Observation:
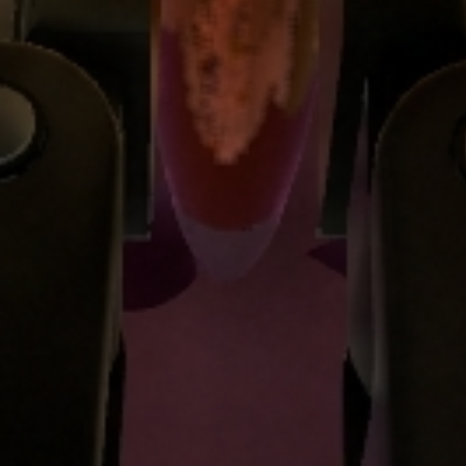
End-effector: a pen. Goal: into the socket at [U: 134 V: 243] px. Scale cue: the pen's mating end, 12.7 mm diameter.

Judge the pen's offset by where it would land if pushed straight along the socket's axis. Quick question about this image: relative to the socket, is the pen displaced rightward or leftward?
It's displaced rightward.
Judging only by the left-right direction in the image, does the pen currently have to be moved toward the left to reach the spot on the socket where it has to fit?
Yes
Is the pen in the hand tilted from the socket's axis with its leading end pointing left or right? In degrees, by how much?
left, 6°
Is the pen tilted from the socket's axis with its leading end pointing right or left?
left
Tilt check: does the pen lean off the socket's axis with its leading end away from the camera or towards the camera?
away
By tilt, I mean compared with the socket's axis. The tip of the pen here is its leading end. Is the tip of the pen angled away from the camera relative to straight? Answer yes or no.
yes
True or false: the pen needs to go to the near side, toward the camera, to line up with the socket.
False
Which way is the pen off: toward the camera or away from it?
Toward the camera, 6.8 mm.
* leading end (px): (225, 263)
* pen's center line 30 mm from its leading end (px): (234, 82)
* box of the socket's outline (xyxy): [61, 179, 208, 311]
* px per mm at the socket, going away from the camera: 9.6
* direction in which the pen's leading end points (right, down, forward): [-0.01, 0.62, 0.78]
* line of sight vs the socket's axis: 29°
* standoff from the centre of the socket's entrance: 5.0 mm
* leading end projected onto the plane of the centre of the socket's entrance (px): (231, 289)
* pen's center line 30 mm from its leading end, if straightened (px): (191, 78)
